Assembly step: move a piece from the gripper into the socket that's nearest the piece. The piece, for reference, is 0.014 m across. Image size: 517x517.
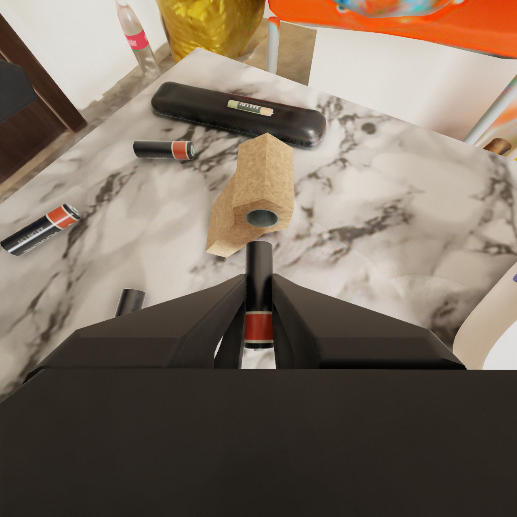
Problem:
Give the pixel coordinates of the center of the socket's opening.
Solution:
(262, 218)

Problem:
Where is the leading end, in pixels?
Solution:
(258, 245)

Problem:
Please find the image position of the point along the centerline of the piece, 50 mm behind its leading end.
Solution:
(259, 350)

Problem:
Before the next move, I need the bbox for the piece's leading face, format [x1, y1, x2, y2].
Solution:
[245, 239, 272, 249]

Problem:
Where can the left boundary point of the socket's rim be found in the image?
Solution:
(246, 218)

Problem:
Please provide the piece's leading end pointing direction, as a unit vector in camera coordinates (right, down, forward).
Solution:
[0.00, -0.95, 0.30]

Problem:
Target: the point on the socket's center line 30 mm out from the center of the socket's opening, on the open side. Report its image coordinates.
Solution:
(258, 277)

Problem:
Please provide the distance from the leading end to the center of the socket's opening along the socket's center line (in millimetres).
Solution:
10.2 mm

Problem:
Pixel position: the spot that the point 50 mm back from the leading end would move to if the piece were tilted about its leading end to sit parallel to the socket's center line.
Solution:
(252, 351)

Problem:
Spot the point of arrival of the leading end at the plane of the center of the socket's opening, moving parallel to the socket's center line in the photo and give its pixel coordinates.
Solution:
(259, 227)

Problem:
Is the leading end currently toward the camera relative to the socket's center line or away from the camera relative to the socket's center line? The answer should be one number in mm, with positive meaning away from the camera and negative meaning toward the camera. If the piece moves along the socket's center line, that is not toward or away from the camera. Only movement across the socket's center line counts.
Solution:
+8.7

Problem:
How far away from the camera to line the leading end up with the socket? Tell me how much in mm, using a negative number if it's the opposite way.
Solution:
-8.7

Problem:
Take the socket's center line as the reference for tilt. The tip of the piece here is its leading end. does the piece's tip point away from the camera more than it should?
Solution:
no

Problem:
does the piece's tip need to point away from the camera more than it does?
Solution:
yes

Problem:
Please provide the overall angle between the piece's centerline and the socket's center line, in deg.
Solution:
5 deg
